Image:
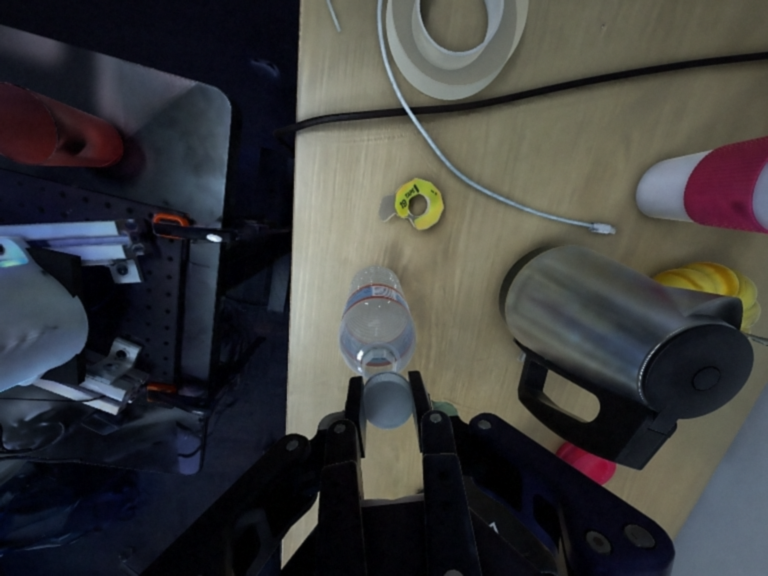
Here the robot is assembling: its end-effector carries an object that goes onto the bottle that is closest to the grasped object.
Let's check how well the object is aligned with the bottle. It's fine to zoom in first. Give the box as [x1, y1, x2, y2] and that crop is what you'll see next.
[340, 330, 460, 450]
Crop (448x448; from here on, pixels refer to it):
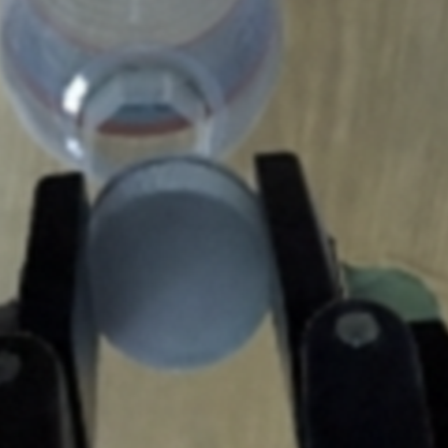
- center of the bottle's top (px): (145, 151)
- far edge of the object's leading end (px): (182, 333)
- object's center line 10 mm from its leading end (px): (178, 273)
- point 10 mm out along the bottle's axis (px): (147, 185)
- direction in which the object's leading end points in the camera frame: [-0.01, -0.07, 1.00]
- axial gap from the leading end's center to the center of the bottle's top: 26.0 mm
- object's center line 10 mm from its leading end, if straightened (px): (180, 287)
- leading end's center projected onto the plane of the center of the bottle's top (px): (169, 147)

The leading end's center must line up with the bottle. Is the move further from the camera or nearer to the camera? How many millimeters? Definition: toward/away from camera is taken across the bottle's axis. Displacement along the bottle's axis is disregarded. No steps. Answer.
0.6 mm further

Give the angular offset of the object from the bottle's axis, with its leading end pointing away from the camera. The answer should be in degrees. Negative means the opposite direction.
13

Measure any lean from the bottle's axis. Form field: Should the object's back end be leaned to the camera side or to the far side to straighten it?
The back end should be leaned 13° to the far side.

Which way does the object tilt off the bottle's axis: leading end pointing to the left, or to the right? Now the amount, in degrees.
1° right
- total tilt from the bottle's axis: 13°
